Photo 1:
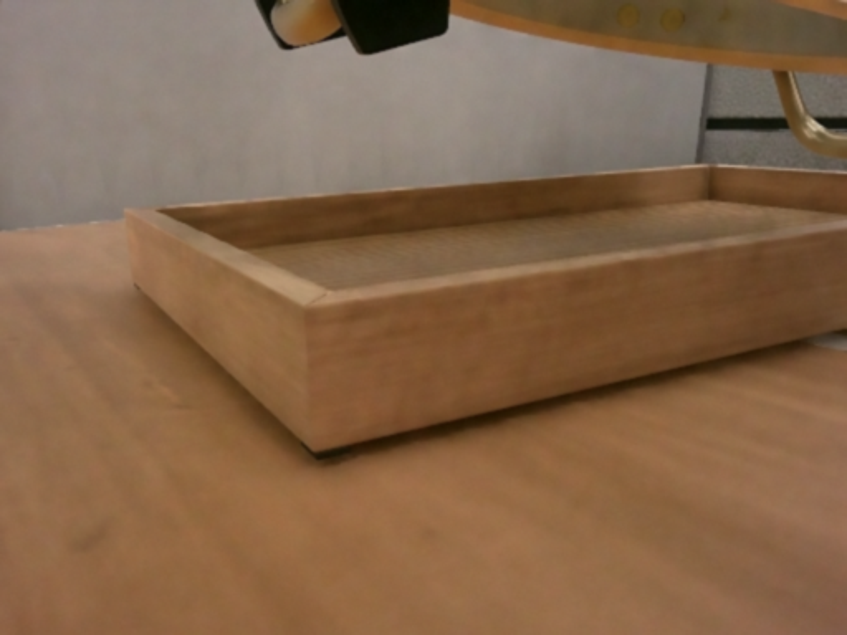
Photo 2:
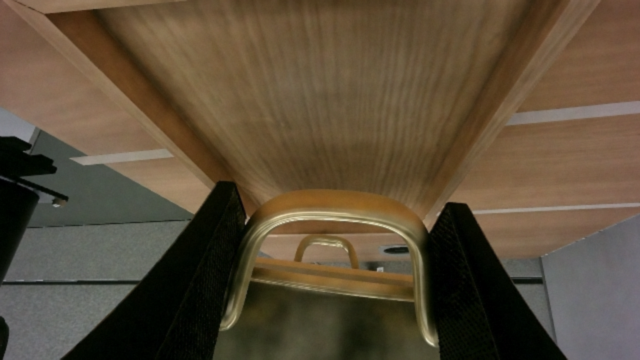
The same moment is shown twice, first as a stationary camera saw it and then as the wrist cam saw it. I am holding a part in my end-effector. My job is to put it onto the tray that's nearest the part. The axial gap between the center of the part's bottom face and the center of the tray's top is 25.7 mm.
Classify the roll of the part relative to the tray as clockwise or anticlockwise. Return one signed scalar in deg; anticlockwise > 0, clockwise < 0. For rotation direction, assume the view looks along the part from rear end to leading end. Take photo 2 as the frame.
-7

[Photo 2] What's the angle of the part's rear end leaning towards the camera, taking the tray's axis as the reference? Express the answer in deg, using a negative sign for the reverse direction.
-11

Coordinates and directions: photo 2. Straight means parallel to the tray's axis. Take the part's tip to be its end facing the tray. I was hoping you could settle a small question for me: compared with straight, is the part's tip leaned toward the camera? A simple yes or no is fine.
Yes

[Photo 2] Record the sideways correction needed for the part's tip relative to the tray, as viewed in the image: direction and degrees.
Left, 6°

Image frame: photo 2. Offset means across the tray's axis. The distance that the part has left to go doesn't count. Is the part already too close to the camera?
No

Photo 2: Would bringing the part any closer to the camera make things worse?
No
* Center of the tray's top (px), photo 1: (609, 198)
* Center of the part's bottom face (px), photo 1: (613, 111)
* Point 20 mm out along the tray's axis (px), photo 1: (612, 131)
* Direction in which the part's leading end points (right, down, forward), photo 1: [-0.18, 0.95, 0.26]
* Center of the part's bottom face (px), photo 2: (332, 224)
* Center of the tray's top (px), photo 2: (330, 182)
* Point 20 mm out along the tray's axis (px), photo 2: (329, 214)
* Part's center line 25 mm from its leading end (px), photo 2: (327, 268)
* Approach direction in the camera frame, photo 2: [0.02, -0.91, 0.41]
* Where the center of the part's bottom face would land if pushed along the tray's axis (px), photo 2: (332, 183)
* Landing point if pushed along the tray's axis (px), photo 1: (611, 197)

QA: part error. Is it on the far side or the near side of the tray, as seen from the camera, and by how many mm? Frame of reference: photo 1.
Far side, 2.1 mm
